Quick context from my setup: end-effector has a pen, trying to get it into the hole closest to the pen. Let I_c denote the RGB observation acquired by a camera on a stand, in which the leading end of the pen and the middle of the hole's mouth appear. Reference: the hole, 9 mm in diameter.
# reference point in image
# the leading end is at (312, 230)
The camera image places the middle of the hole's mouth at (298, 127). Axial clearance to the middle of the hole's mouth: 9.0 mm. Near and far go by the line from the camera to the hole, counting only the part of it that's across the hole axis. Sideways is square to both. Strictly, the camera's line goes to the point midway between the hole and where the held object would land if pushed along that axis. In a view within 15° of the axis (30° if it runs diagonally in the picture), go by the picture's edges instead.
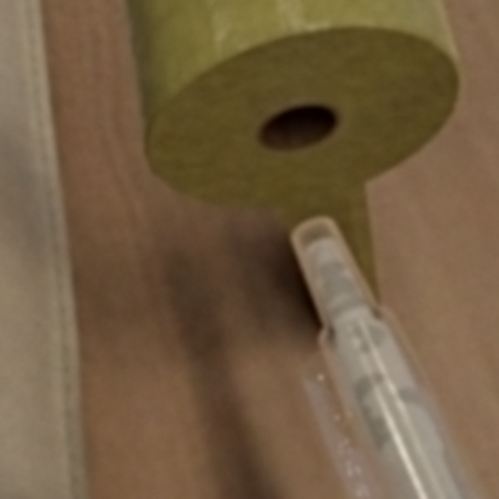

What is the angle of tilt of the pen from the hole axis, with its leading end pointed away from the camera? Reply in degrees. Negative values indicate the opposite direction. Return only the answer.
7

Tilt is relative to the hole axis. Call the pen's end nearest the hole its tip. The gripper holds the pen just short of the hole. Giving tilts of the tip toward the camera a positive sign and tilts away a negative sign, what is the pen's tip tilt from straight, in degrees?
-7°

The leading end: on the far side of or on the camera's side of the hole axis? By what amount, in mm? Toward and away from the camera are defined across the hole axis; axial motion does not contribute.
10.3 mm to the far side

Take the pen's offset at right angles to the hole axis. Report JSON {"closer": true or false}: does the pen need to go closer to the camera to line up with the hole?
{"closer": true}

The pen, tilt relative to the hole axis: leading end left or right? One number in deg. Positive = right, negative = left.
-10

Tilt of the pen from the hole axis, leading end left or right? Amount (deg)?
10° left
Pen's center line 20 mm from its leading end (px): (369, 356)
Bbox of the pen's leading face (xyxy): [290, 215, 334, 244]
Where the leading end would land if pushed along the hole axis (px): (300, 171)
